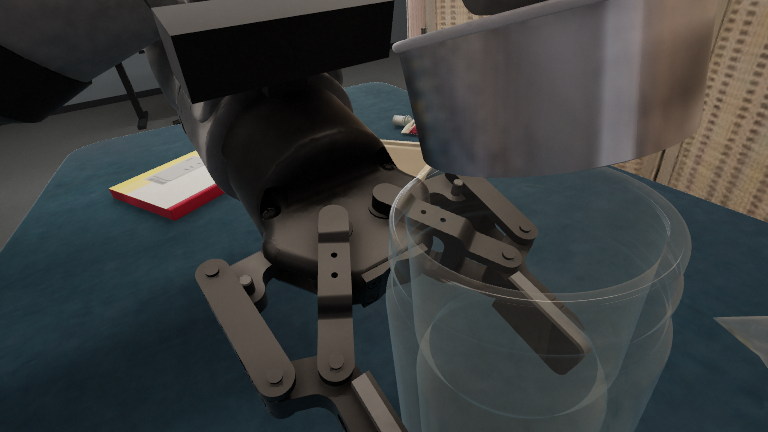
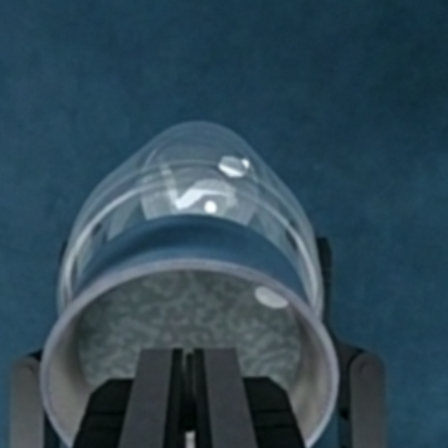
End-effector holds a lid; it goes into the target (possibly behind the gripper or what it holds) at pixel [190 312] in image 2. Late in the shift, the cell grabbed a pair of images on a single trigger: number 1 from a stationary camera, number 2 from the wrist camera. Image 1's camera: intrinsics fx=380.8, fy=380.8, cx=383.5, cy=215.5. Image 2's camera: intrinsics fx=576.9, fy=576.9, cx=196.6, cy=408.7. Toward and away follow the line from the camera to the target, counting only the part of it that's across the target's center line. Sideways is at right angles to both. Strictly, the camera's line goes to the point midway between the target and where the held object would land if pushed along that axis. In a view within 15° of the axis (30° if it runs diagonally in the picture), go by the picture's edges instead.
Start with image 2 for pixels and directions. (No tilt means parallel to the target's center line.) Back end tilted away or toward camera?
away
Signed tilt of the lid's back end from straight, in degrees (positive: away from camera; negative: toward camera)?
+11°
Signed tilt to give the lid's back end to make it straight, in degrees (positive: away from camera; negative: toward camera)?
-11°
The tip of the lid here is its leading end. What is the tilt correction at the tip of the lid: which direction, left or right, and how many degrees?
Right, 2°
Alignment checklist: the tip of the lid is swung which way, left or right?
left
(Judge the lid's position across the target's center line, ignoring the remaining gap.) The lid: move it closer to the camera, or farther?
Farther
